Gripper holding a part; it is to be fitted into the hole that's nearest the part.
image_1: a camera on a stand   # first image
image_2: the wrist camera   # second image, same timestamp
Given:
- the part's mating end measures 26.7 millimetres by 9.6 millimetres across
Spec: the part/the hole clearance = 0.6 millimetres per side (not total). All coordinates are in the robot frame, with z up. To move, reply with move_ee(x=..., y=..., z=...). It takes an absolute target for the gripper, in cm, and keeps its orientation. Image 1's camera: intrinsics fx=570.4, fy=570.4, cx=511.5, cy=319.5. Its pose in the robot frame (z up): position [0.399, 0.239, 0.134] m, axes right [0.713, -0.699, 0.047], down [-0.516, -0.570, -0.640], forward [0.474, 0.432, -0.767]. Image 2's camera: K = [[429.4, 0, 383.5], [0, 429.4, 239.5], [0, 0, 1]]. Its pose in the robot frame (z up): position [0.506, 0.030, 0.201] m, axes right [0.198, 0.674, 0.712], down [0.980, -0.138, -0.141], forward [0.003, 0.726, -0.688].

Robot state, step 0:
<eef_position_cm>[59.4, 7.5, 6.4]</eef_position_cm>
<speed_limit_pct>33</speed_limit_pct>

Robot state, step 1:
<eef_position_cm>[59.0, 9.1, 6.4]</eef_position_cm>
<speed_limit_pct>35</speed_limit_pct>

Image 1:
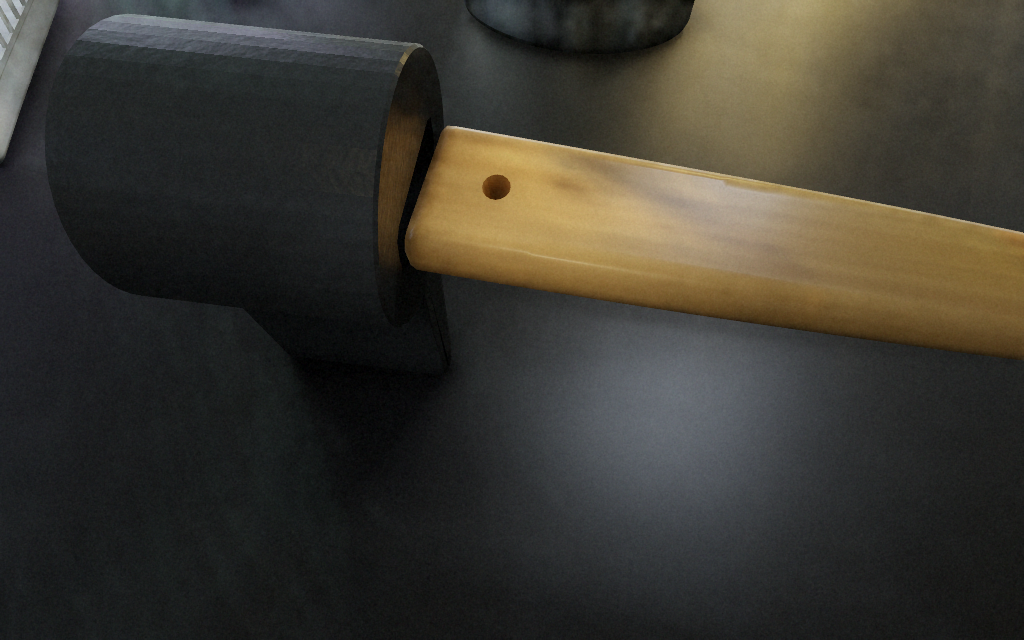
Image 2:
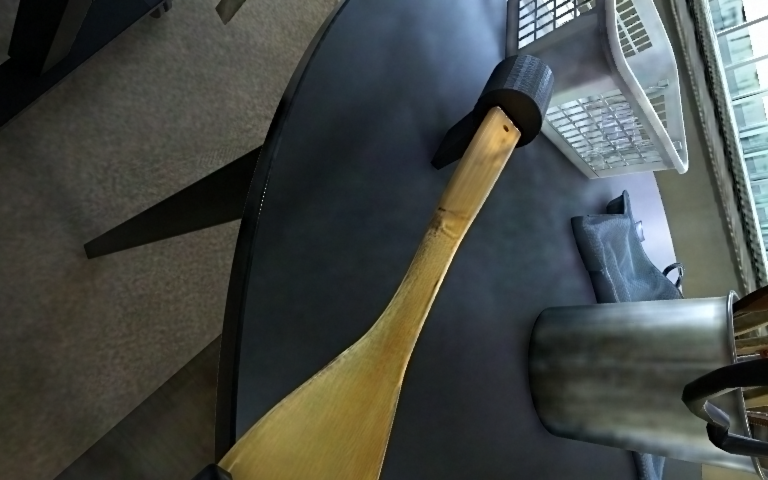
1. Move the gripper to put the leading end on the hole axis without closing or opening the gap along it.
move_ee(x=59.0, y=9.1, z=6.4)
